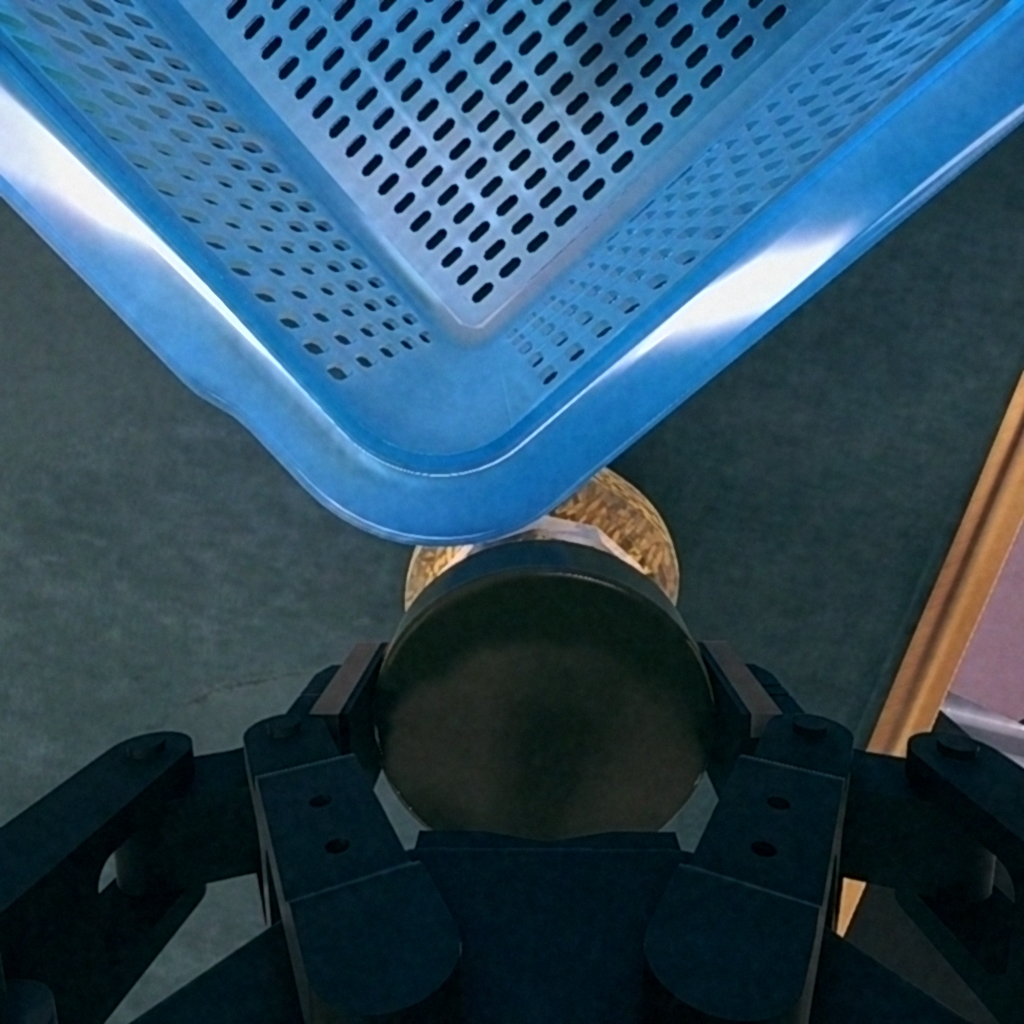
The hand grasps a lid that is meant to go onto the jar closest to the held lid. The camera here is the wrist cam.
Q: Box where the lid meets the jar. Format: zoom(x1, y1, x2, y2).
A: zoom(350, 390, 810, 850)
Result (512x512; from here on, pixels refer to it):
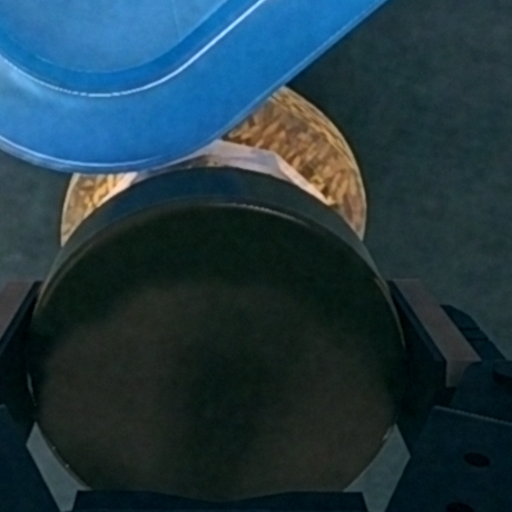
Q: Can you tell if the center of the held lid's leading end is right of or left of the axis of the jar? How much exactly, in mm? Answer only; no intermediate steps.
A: left, 0.3 mm
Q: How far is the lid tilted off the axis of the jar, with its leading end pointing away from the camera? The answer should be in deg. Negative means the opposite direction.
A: -3
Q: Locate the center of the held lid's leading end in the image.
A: (212, 326)
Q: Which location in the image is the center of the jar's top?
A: (213, 288)
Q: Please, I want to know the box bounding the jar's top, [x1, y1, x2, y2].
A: [78, 156, 351, 410]
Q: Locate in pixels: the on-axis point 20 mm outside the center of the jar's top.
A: (214, 334)
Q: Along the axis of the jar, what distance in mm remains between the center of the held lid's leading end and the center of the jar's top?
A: 16.0 mm
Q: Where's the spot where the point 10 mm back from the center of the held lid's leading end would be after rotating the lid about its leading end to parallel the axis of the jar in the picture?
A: (213, 352)
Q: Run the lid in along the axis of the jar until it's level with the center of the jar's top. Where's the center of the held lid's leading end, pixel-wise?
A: (212, 290)
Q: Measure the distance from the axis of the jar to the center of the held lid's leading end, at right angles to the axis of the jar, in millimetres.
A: 0.5 mm
